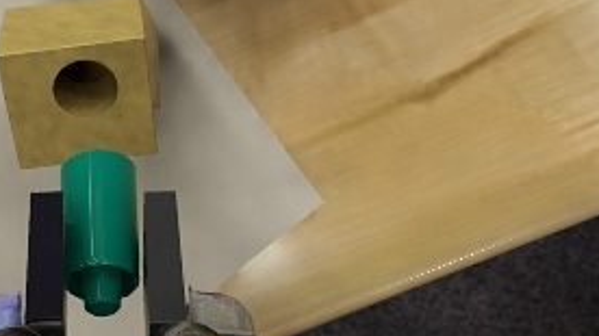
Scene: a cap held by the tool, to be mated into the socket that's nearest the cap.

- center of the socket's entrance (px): (85, 89)
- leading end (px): (98, 174)
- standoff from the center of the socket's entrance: 49.9 mm
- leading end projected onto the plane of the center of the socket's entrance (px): (96, 77)
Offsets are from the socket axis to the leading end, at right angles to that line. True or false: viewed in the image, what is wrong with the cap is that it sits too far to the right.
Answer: True
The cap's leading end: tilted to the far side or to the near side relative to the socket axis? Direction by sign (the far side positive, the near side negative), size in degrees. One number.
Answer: -17
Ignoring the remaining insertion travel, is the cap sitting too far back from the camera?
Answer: No.
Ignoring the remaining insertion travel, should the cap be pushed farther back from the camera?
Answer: Yes.
